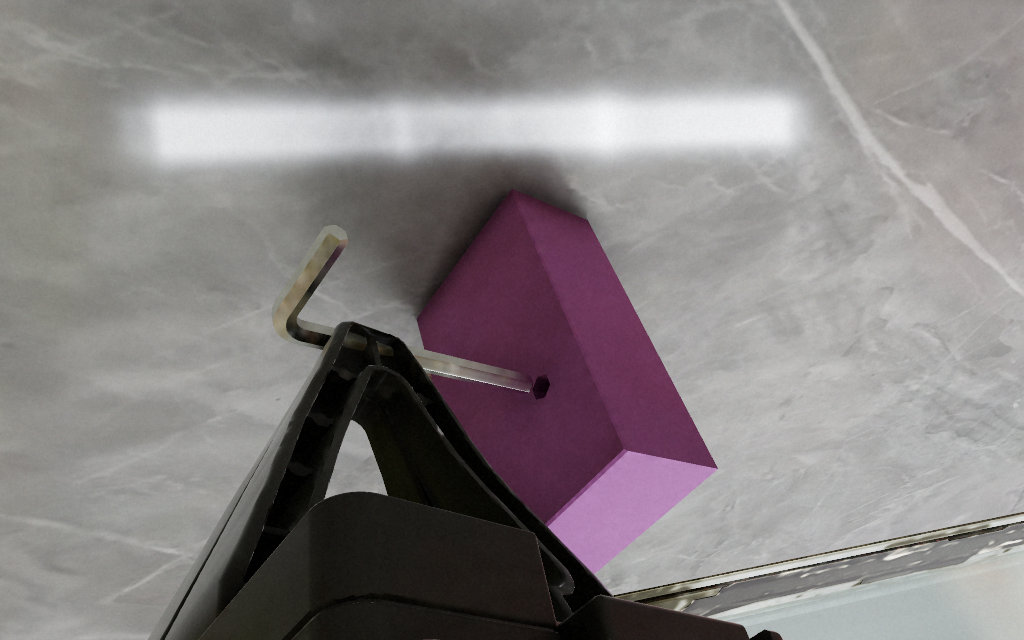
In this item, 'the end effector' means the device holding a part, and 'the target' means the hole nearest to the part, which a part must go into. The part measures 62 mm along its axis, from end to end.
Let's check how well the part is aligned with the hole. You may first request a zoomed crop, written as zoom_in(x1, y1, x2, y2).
zoom_in(420, 320, 580, 480)
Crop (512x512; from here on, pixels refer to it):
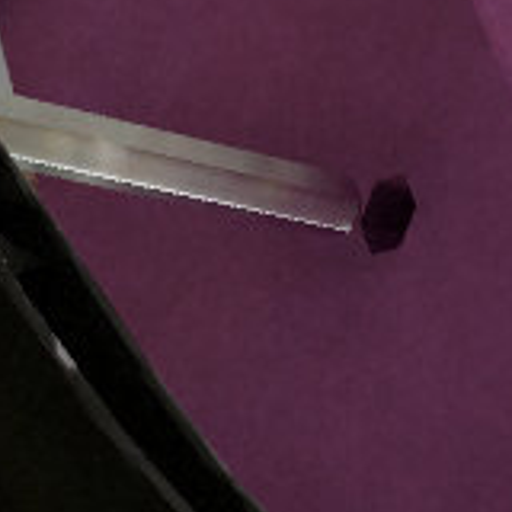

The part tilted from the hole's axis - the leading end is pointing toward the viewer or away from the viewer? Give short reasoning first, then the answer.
If it were straight, the part would be seen about 53° from end-on
It's seen about 49° from end-on
Its rear end leans 53 - 49 = 4° toward the viewer, so its leading end points away from the viewer
So: away
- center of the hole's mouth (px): x=387, y=214
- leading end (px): x=345, y=207
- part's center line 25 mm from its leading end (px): x=55, y=137
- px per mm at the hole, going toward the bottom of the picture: 14.4
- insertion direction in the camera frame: [0.79, 0.23, 0.56]
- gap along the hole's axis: 3.5 mm
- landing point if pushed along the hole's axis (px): x=384, y=217
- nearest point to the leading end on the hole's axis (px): x=348, y=204
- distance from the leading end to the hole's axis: 0.3 mm
